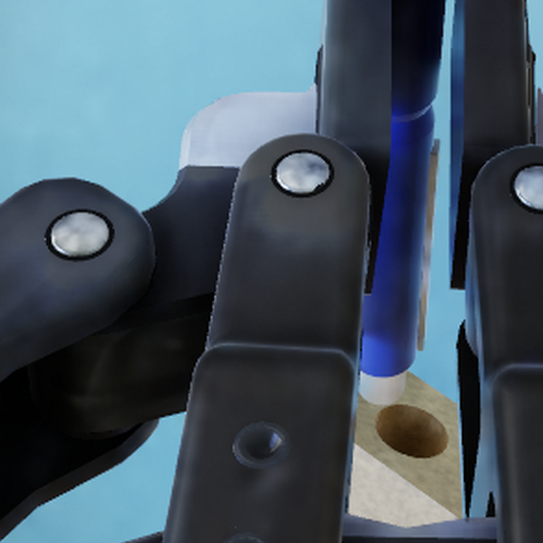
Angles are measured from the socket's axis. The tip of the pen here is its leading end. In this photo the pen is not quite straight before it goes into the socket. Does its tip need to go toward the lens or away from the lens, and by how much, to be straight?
Toward the lens, 18°

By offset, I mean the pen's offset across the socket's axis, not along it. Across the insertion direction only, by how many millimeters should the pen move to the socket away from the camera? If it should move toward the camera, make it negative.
+7.6 mm

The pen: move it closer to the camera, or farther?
Farther

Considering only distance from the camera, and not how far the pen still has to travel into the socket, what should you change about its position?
Move it farther from the camera

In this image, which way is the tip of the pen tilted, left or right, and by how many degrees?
Right, 9 degrees

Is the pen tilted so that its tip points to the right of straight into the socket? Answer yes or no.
yes

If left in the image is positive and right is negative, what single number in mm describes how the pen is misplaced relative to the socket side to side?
+6.4 mm

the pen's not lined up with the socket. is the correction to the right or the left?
to the right
